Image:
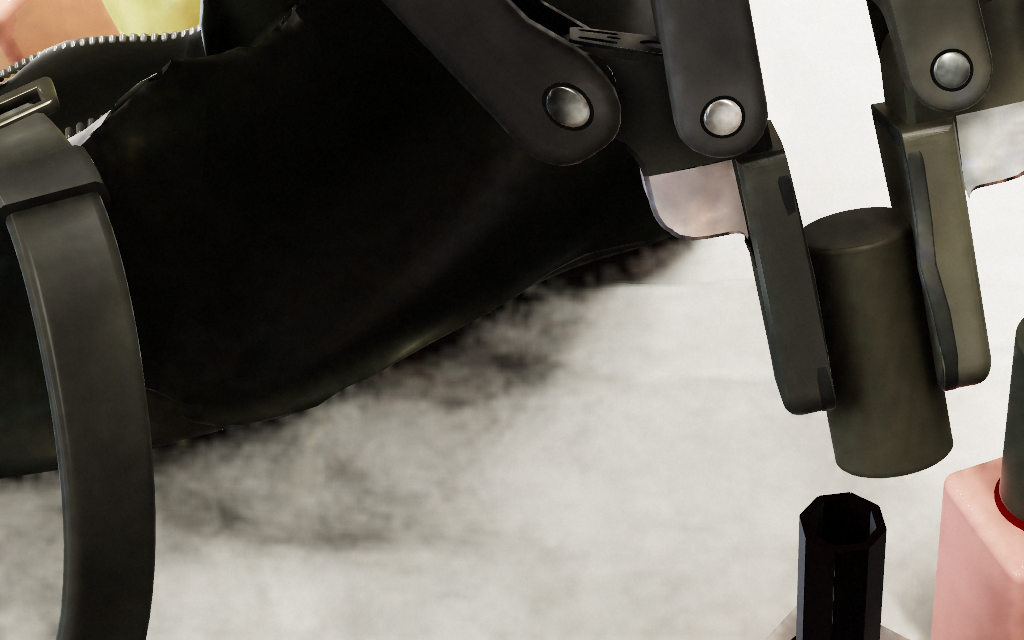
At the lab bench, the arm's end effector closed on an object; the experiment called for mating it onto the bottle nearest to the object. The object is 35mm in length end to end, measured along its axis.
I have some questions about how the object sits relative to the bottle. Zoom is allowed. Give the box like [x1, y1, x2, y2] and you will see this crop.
[474, 90, 1024, 640]
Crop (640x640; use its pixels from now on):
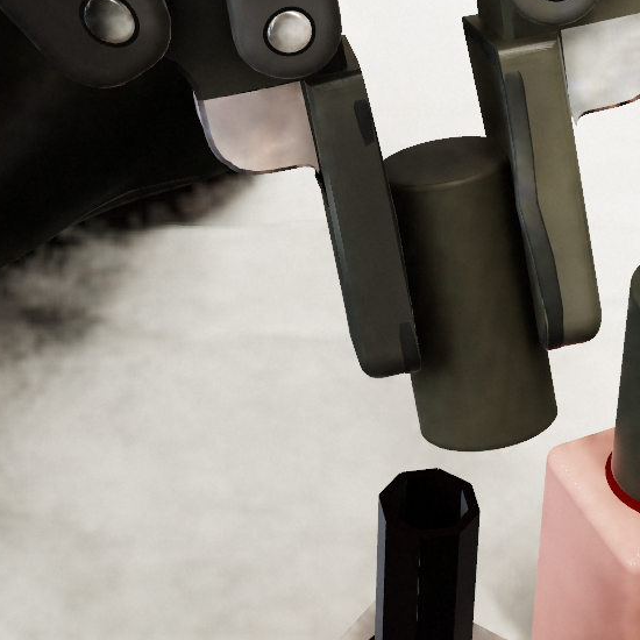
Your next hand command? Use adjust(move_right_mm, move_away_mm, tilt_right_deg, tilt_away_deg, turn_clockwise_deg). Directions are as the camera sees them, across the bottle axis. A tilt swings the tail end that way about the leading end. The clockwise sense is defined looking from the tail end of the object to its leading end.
adjust(-6.8, -3.0, 12, -18, 0)
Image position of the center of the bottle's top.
[429, 502]
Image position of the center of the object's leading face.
[489, 421]
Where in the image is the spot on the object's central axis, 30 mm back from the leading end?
[448, 196]
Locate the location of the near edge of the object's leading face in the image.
[483, 452]
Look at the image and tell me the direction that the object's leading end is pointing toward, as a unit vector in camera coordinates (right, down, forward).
[0.22, 0.92, 0.34]
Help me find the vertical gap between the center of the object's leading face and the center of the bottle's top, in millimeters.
12 mm
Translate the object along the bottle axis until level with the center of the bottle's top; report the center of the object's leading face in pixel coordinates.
[484, 489]
